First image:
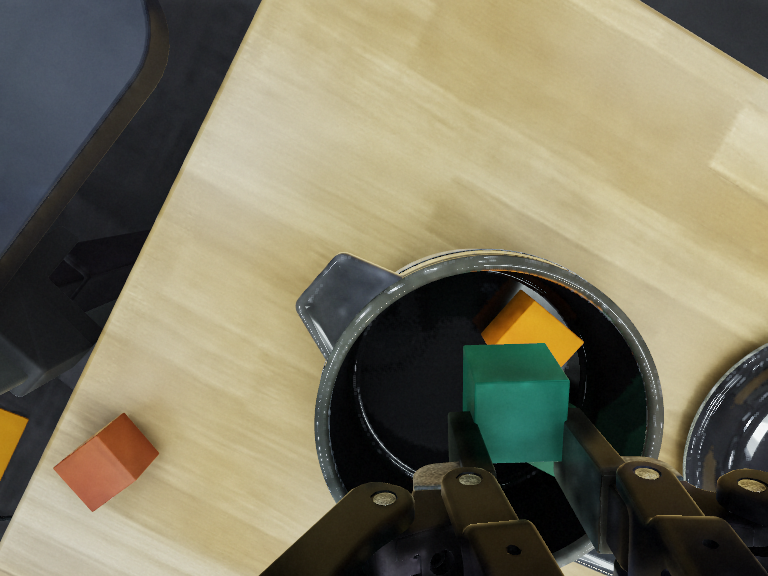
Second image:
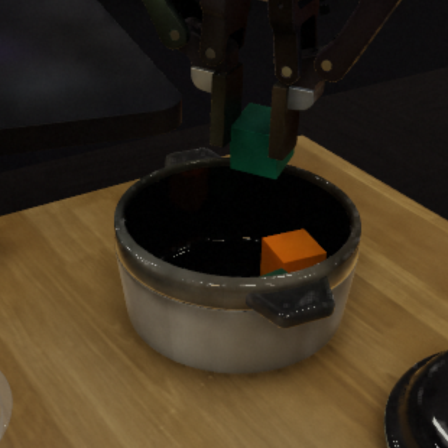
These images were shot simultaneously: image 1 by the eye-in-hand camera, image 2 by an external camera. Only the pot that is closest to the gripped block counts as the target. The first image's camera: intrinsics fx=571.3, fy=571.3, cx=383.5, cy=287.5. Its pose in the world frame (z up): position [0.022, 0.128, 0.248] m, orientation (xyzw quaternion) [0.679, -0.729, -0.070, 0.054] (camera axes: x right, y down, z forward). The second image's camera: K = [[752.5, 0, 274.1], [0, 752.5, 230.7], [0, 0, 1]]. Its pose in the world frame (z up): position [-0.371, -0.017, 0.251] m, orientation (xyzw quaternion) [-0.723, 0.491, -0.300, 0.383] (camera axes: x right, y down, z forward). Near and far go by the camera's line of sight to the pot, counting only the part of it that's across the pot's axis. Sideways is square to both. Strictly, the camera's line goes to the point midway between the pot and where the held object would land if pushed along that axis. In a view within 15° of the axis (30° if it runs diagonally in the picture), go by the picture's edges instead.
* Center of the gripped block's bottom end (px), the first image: (503, 380)
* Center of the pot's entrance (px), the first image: (489, 430)
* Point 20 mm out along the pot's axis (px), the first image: (499, 457)
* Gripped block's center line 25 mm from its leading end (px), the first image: (520, 422)
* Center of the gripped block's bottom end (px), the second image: (262, 161)
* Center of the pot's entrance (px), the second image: (239, 210)
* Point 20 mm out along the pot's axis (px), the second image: (240, 175)
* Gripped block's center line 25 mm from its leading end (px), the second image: (262, 119)
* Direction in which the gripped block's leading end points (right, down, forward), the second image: [-0.01, 0.77, 0.63]
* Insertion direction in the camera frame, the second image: [-0.06, 0.85, 0.53]
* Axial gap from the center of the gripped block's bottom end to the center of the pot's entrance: 17.3 mm
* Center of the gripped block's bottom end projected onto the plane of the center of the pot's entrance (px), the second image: (261, 190)
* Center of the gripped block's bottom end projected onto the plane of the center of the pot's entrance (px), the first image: (493, 363)
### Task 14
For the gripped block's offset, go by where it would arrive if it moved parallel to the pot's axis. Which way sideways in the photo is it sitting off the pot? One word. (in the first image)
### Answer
right
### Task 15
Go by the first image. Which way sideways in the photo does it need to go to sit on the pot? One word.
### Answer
left
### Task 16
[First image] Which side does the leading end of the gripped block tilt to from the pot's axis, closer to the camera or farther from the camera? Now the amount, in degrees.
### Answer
Closer, 7 deg
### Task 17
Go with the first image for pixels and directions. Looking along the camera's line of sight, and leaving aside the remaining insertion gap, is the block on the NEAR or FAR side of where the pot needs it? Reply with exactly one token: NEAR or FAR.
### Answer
NEAR
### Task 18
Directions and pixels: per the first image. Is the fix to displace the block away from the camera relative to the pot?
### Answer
Yes
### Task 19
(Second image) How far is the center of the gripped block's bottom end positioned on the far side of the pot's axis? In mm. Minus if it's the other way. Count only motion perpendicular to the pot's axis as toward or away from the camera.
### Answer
+22.1
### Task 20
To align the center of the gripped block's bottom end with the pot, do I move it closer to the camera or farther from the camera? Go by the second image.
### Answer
Closer
